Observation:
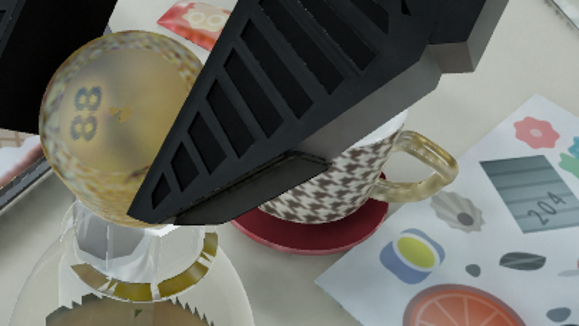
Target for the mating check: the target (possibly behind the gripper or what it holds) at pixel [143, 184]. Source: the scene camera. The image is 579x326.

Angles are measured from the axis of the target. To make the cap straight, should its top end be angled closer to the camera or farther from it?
It should be angled farther from the camera.
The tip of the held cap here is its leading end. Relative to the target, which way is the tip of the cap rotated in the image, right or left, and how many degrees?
Right, 16 degrees
